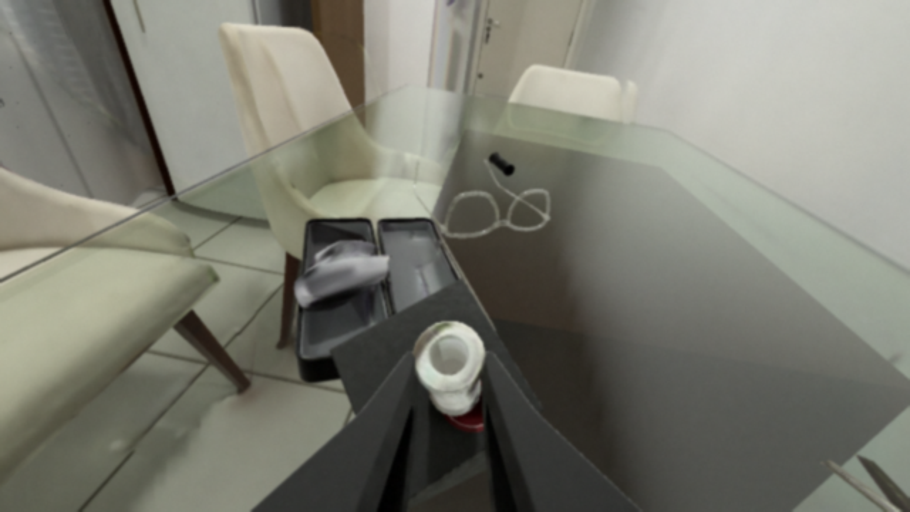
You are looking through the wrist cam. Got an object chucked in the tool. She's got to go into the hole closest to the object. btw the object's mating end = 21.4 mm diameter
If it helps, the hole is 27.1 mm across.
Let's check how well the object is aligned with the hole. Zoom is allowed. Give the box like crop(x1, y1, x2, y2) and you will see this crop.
crop(350, 300, 540, 490)
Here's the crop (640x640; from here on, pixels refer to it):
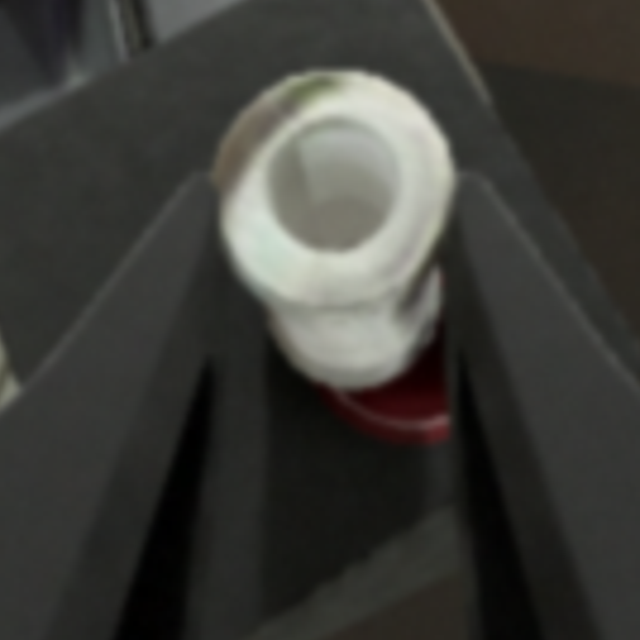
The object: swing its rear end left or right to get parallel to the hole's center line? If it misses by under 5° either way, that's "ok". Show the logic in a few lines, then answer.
Leading end at (352, 293)
30 mm back along its center line: (339, 239)
If it were straight, that would be at (346, 271)
The difference has a component of 7.3 px left
At about 9.91 px/mm, that's 7.3 / 9.91 = 0.7 mm
Its rear end leans asin(0.7 / 30) = 1° that way, so its leading end points right
So: ok
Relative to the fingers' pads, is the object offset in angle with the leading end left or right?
Right
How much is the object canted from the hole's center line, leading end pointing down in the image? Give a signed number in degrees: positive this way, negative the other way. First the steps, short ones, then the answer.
Leading end at (352, 293)
30 mm back along its center line: (339, 239)
If it were straight, that would be at (346, 271)
The difference has a component of 32.4 px up in the image
At about 10.47 px/mm, that's 32.4 / 10.47 = 3.1 mm
Its rear end leans asin(3.1 / 30) = 6° that way, so its leading end points down in the image
So: 6
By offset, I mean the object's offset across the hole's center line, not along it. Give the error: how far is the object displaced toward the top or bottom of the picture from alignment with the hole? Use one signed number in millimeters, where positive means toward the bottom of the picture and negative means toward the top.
-1.3 mm
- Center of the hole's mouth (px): (411, 306)
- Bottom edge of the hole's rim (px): (414, 428)
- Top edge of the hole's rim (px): (409, 194)
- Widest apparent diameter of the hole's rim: 234 px
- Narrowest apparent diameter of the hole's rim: 216 px
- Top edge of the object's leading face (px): (353, 205)
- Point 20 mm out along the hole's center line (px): (416, 294)
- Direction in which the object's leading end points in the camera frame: [0.05, 0.52, 0.86]
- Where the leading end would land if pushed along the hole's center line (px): (353, 295)
